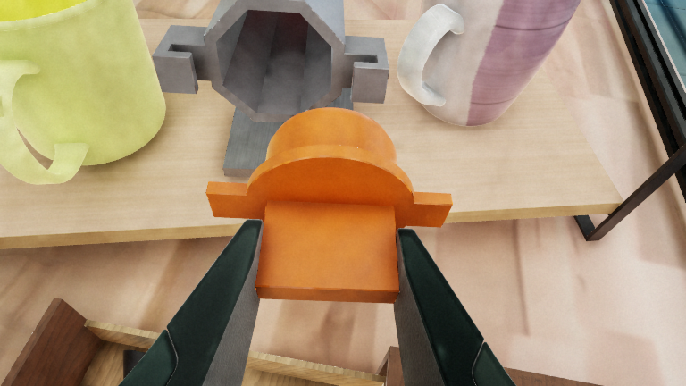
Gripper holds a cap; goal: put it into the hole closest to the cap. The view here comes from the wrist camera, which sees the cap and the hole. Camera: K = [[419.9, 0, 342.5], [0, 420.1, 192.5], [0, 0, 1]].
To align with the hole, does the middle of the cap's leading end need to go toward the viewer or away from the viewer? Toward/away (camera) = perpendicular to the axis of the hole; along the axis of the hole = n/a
Toward
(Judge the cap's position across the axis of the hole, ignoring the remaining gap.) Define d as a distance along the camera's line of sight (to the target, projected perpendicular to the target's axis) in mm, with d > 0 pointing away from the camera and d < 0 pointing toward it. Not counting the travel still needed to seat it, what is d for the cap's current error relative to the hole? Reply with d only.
3.3
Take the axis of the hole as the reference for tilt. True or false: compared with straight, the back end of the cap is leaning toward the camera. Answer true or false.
false
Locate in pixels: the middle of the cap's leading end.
(332, 150)
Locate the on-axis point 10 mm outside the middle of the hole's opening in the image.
(273, 82)
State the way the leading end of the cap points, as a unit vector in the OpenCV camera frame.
[0.01, -0.81, 0.58]
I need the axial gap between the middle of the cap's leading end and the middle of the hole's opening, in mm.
38.6 mm
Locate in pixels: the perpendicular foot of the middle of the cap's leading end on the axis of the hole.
(263, 134)
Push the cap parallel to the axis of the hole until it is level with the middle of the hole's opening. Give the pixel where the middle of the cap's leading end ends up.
(332, 82)
